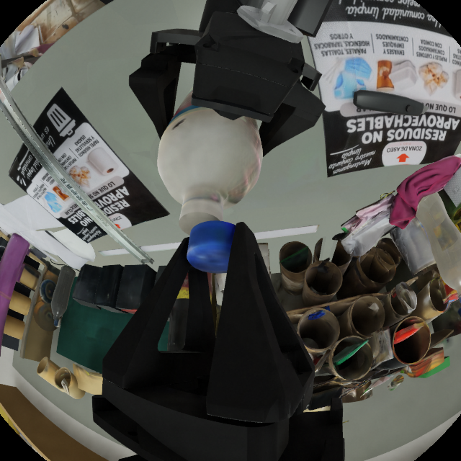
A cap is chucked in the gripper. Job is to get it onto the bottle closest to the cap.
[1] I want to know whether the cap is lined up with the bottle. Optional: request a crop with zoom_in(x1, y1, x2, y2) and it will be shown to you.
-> zoom_in(150, 170, 280, 300)
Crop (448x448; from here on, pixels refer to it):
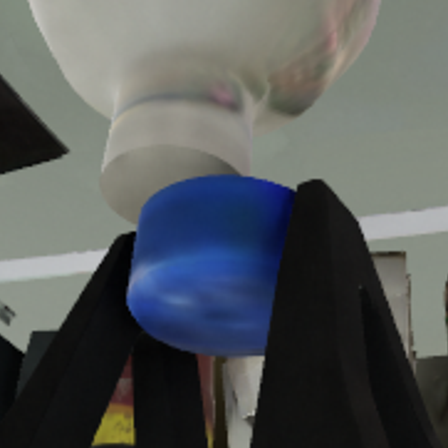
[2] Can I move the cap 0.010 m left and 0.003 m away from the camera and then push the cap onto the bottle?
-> Yes. It's already straight, so go ahead.
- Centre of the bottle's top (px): (173, 193)
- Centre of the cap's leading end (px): (232, 231)
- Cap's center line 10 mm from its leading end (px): (228, 290)
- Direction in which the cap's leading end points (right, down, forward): [0.02, -0.83, 0.55]
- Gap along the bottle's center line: 0.008 m
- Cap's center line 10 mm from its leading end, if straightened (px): (229, 290)
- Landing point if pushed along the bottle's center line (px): (234, 188)
